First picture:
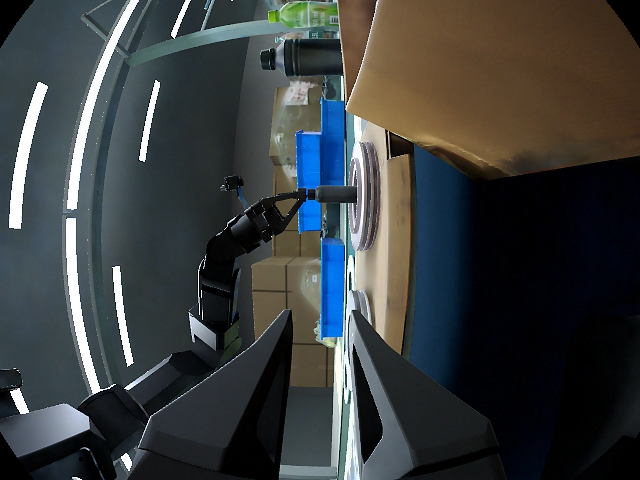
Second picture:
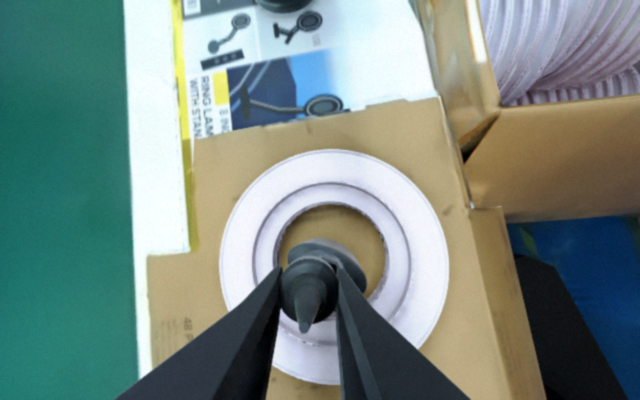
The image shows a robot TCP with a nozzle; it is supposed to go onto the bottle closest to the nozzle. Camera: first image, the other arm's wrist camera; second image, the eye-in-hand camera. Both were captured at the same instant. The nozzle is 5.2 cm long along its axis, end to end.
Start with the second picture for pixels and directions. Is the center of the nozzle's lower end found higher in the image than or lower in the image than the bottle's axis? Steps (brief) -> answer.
Leading end at (309, 283), bottle at (324, 279)
Gap along the axis ≈ 3.4 mm
Pushed straight on, it lands at (310, 281)
Its miss has a component of 2.9 px toward the bottom of the picture
Scale that way ≈ 2.11 px/mm
Offset = 2.9 / 2.11 = 1.4 mm
So: lower

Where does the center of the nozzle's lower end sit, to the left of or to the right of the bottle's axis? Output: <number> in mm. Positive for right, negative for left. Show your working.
Leading end at (309, 283), bottle at (324, 279)
Gap along the axis ≈ 3.4 mm
Pushed straight on, it lands at (310, 281)
Its miss has a component of 13.7 px left
Scale that way ≈ 2.03 px/mm
Offset = 13.7 / 2.03 = 6.7 mm
So: -6.7

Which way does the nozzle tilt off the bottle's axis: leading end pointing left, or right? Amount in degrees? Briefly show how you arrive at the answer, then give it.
Leading end at (309, 283)
50 mm back along its center line: (304, 324)
If it were straight, that would be at (285, 330)
The difference has a component of 19.3 px right
At about 3.83 px/mm, that's 19.3 / 3.83 = 5.0 mm
Its rear end leans asin(5.0 / 50) = 6° that way, so its leading end points left
So: left, 6°

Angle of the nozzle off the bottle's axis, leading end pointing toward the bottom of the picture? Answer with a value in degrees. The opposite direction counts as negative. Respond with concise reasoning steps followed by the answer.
Leading end at (309, 283)
50 mm back along its center line: (304, 324)
If it were straight, that would be at (285, 330)
The difference has a component of 6.1 px toward the top of the picture
At about 4.11 px/mm, that's 6.1 / 4.11 = 1.5 mm
Its rear end leans asin(1.5 / 50) = 2° that way, so its leading end points toward the bottom of the picture
So: 2
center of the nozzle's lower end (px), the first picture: (306, 195)
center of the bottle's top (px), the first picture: (307, 194)
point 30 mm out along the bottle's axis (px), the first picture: (291, 194)
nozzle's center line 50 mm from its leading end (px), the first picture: (278, 194)
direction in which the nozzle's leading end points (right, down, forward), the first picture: [1.00, 0.02, 0.09]
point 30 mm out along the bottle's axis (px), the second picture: (318, 298)
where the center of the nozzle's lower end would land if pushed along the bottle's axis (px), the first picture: (308, 195)

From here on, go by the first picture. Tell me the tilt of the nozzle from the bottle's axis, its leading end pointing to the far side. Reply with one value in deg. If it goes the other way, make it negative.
6
